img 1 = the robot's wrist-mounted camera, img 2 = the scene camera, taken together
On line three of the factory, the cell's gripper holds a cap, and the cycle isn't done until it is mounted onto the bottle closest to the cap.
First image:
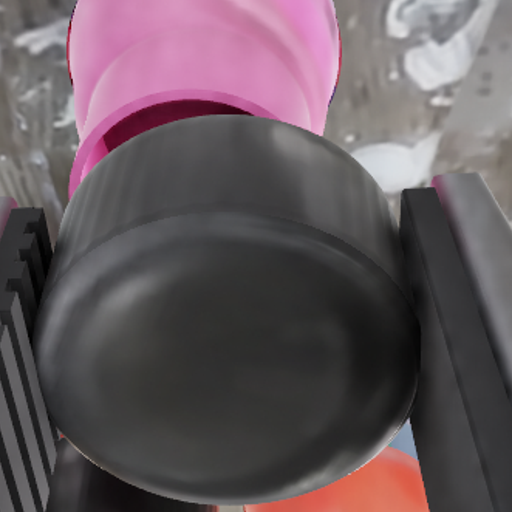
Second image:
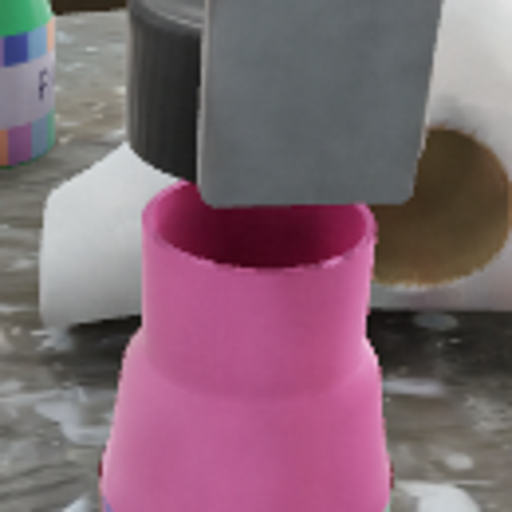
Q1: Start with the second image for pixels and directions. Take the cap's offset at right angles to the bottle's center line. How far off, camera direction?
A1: 4.2 mm too far from the camera.
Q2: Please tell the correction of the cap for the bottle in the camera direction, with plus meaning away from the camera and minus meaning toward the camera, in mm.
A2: -4.2 mm
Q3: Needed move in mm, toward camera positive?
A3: 4.2 mm
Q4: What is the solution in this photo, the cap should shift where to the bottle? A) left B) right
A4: A
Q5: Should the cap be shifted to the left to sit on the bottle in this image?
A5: Yes
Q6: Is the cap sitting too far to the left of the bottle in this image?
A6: No
